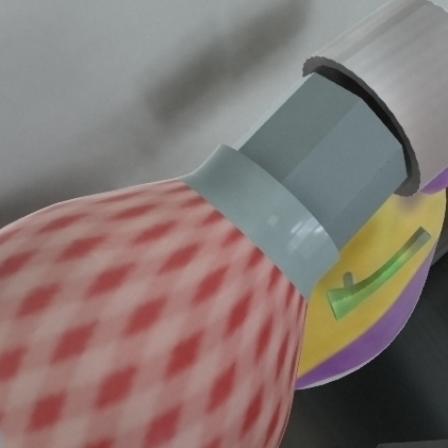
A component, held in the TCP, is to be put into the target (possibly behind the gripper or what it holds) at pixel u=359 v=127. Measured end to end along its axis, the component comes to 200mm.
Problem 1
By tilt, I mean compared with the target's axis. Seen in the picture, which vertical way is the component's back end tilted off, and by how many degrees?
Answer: Down, 7.8°
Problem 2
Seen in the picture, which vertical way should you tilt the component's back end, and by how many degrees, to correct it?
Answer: Up, 7.8°
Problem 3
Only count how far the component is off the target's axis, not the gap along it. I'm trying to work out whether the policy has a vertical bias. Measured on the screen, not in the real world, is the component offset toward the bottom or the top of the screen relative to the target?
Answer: Top
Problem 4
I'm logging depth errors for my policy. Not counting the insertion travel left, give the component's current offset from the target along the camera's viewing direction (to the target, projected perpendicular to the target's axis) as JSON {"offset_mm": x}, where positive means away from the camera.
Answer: {"offset_mm": -3.6}
